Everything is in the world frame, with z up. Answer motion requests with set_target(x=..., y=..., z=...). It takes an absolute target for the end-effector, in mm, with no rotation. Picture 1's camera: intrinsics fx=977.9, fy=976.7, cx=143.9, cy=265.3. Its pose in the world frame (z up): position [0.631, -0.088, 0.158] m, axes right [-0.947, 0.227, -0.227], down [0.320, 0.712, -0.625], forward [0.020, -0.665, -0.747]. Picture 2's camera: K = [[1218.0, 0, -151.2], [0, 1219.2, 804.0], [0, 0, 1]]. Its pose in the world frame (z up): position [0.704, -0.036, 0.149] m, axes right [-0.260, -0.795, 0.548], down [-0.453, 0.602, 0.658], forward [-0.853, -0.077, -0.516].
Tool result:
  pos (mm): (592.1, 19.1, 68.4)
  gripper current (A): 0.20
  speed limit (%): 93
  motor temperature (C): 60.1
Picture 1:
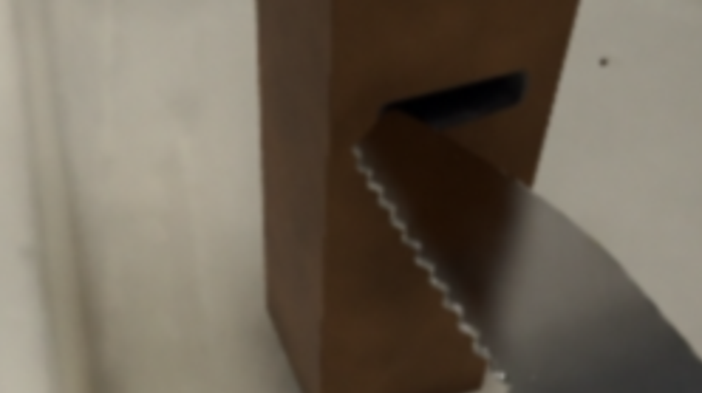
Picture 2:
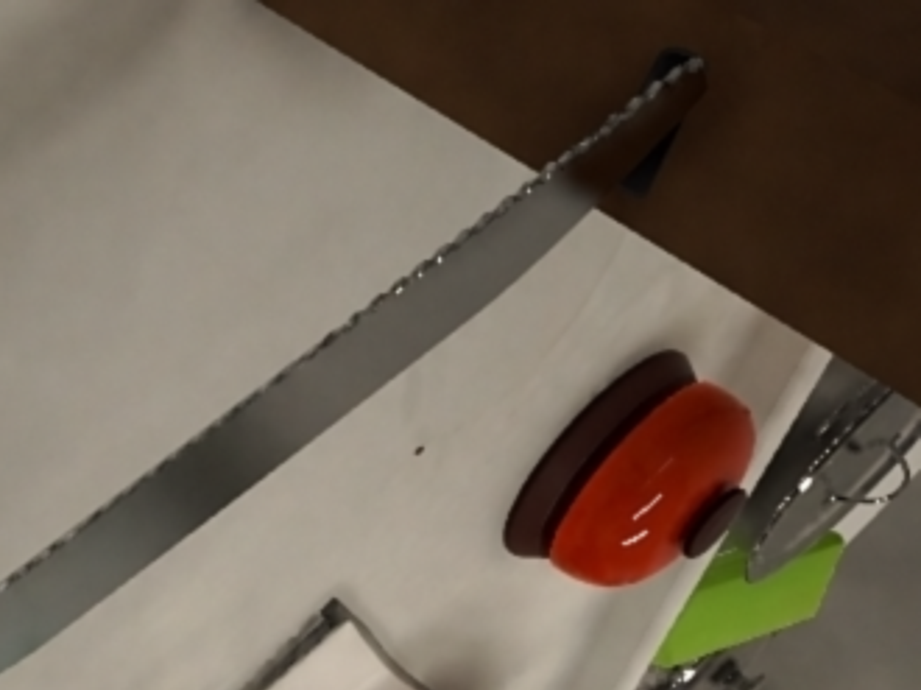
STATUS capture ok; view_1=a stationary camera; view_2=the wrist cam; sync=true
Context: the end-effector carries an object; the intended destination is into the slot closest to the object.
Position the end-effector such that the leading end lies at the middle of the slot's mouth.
set_target(x=582.2, y=14.9, z=61.9)
